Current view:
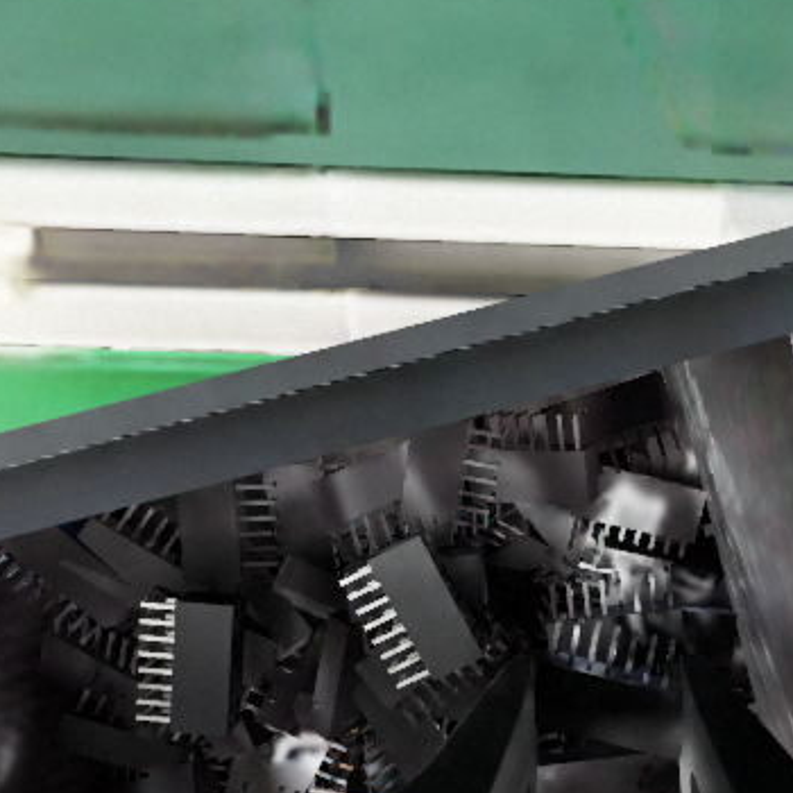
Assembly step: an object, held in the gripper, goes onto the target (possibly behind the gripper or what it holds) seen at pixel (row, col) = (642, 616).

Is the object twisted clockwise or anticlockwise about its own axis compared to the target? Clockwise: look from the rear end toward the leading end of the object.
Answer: clockwise
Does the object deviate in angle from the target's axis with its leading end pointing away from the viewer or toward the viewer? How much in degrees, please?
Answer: away, 4°
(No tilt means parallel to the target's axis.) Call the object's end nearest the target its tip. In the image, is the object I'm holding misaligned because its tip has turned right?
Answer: Yes
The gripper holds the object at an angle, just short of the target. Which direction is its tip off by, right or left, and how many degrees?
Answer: Right, 8 degrees
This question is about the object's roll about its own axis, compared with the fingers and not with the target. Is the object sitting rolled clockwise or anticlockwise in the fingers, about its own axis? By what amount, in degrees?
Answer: clockwise, 12°
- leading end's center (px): (617, 677)
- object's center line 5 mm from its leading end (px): (613, 691)
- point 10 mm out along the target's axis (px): (619, 669)
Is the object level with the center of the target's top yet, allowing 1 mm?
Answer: no
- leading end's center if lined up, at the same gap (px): (620, 677)
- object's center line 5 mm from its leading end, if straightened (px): (619, 693)
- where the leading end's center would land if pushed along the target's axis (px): (613, 642)
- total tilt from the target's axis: 9°
